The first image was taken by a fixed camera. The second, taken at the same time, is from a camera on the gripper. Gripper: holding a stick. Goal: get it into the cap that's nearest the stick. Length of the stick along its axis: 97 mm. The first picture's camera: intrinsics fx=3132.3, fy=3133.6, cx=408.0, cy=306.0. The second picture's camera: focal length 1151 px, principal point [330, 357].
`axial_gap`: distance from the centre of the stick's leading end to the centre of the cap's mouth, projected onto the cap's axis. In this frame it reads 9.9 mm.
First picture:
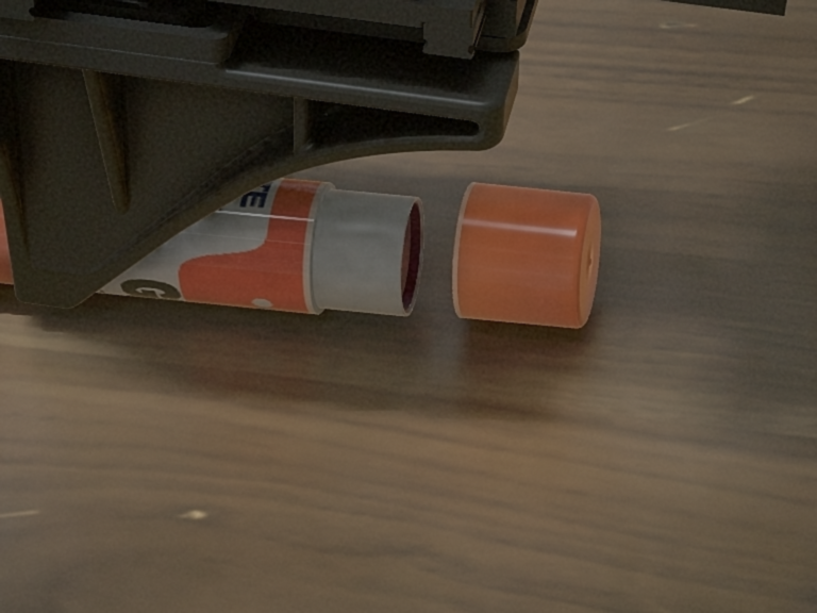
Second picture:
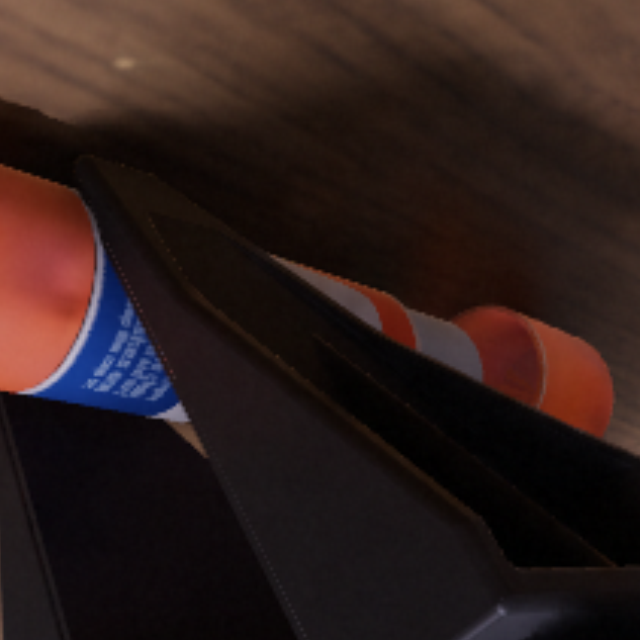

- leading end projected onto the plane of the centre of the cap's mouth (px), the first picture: [461, 261]
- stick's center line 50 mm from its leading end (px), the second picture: [210, 332]
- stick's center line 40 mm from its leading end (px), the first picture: [219, 238]

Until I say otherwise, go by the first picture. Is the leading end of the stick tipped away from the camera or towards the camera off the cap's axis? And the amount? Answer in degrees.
away, 1°

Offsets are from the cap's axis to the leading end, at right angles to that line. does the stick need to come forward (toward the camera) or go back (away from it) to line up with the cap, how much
back, 4 mm

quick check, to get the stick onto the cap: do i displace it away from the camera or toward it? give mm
away from the camera, 4 mm
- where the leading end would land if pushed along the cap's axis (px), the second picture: [461, 397]
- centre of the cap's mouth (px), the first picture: [466, 250]
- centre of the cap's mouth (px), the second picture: [478, 379]
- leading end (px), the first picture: [412, 256]
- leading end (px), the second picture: [427, 387]
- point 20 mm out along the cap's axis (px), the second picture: [408, 356]
